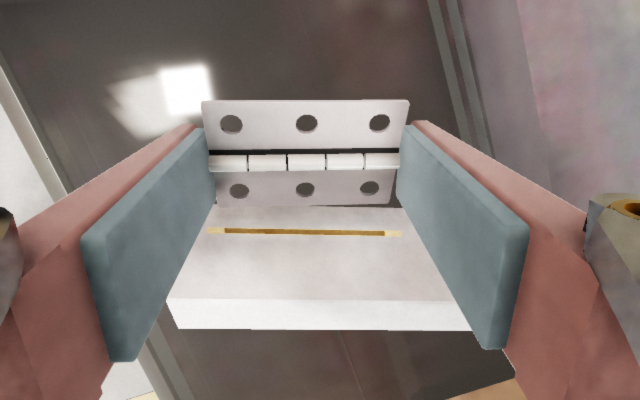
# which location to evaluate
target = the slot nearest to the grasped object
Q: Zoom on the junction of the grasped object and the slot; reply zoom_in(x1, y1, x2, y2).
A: zoom_in(200, 0, 480, 280)
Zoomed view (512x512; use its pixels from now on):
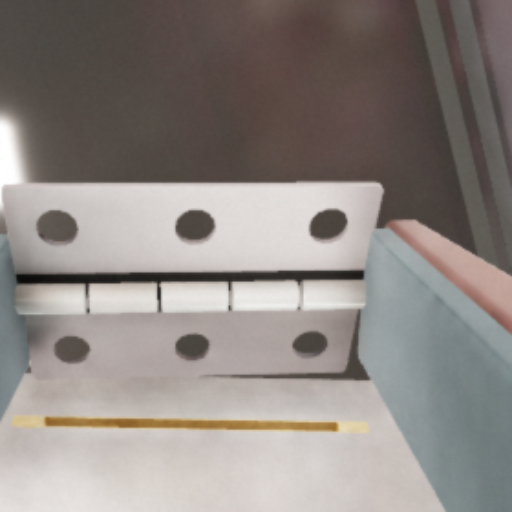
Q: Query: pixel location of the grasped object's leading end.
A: (191,374)
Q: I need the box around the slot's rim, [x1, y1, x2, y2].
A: [42, 417, 339, 431]
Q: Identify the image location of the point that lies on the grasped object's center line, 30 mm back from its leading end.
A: (195,205)
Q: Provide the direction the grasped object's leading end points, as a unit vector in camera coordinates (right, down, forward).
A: [-0.04, 0.74, 0.67]
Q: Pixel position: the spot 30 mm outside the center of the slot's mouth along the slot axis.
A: (195,289)
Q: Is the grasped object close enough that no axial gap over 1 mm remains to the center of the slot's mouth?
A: no
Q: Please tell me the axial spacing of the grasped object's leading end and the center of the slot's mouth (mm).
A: 12.3 mm
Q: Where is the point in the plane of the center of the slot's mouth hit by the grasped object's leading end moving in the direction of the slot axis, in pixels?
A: (190,423)
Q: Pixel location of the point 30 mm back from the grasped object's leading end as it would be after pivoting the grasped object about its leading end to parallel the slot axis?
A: (196,215)
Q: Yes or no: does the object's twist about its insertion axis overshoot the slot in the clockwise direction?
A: No
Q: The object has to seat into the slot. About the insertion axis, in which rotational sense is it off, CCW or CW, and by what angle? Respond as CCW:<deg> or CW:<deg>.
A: CCW:4
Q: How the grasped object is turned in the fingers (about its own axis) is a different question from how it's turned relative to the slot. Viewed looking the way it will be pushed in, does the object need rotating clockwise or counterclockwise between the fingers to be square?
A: clockwise
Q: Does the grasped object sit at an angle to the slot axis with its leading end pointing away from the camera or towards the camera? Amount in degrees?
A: towards, 4 degrees
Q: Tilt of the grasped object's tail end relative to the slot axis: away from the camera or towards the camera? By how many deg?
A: away, 4 degrees
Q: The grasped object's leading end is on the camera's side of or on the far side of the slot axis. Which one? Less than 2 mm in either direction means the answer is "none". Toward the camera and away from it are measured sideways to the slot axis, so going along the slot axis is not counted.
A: none
